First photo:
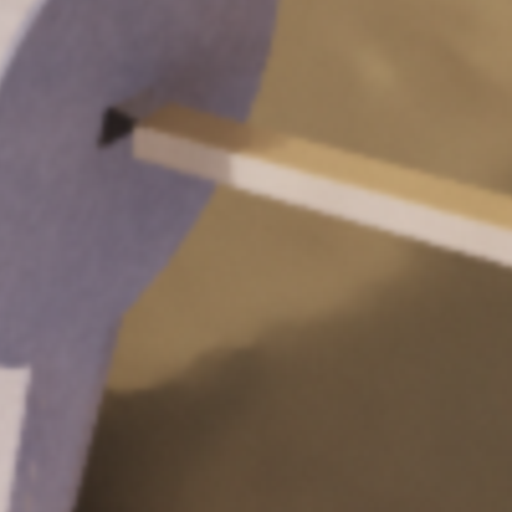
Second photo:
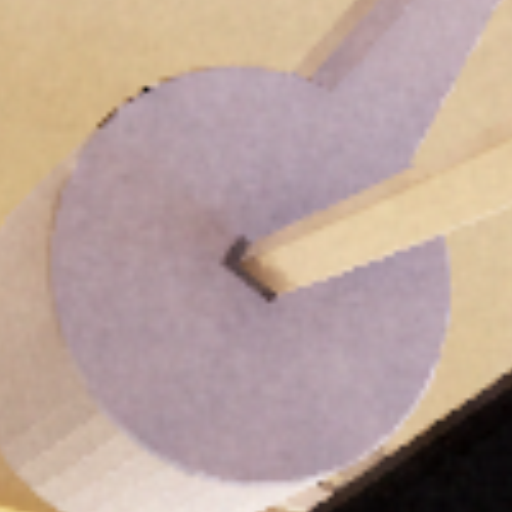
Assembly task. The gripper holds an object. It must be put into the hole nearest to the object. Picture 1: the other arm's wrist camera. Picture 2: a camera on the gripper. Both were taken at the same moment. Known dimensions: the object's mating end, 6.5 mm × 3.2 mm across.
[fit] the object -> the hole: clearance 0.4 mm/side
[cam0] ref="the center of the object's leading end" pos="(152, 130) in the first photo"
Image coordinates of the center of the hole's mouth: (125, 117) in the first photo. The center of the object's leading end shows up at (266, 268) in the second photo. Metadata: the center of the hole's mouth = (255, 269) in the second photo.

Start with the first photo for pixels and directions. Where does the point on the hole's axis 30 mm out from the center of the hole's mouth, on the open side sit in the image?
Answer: (418, 265)
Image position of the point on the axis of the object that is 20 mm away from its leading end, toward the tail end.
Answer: (354, 185)
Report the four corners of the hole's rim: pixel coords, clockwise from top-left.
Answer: (105, 109), (154, 83), (146, 125), (96, 151)
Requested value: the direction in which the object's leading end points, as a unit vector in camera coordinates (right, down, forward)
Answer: [-0.86, -0.16, 0.48]
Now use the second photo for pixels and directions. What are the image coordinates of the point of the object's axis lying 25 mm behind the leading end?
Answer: (315, 244)
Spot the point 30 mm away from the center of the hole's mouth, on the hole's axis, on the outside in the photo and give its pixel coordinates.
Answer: (350, 200)
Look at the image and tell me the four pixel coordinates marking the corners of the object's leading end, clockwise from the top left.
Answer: (253, 240), (296, 272), (279, 296), (236, 263)
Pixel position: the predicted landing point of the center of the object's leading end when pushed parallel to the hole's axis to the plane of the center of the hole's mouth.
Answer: (257, 274)
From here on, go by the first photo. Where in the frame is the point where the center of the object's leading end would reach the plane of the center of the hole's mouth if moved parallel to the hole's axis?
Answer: (123, 115)
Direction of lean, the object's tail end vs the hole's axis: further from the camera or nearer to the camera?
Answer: nearer
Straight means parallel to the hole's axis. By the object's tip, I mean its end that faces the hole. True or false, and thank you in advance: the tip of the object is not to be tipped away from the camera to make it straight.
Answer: True
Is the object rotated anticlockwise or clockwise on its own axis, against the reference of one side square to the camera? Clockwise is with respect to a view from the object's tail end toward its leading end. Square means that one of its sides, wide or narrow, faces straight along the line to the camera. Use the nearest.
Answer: anticlockwise
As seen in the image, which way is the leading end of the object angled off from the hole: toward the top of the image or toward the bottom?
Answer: bottom
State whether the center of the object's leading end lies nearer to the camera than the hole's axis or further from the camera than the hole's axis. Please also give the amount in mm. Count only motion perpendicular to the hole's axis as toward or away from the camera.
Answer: 1 mm nearer
